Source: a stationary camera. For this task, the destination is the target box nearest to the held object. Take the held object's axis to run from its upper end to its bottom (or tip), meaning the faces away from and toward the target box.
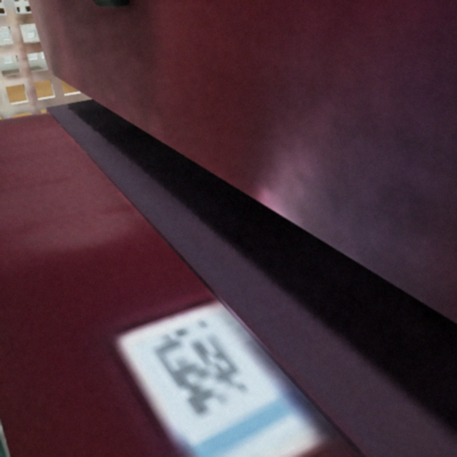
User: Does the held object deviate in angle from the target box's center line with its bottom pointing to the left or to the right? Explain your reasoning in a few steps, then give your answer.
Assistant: Bottom at (246, 105)
20 mm back along its center line: (238, 25)
If it were straight, that would be at (248, 24)
The difference has a component of 10.1 px to the left
At about 4.12 px/mm, that's 10.1 / 4.12 = 2.5 mm
Its upper end leans asin(2.5 / 20) = 7° that way, so its bottom points to the right
=> Right
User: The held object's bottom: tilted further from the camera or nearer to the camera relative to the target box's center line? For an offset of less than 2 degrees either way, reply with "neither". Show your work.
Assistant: Bottom at (246, 105)
20 mm back along its center line: (238, 25)
If it were straight, that would be at (248, 24)
The difference has a component of 0.1 px nearer to the camera
At about 0.64 px/mm, that's 0.1 / 0.64 = 0.2 mm
Its upper end leans asin(0.2 / 20) = 1° that way, so its bottom points further from the camera
=> neither
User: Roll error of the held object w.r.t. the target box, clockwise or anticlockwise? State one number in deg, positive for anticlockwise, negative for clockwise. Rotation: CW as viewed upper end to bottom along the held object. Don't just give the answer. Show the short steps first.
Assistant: Across its bottom, its midline runs from (150, 135) to (328, 81)
Matched to the target box, that would run from (149, 134) to (329, 81)
So it's rolled about 1° anticlockwise
=> 1
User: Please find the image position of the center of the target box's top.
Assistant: (226, 183)
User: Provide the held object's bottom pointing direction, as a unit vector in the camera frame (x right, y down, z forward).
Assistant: [0.12, 0.85, 0.51]
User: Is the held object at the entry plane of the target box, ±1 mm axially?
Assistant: No
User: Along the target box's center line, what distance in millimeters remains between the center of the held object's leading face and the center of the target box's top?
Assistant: 23.5 mm
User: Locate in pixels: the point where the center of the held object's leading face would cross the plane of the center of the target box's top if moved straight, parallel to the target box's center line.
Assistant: (244, 186)
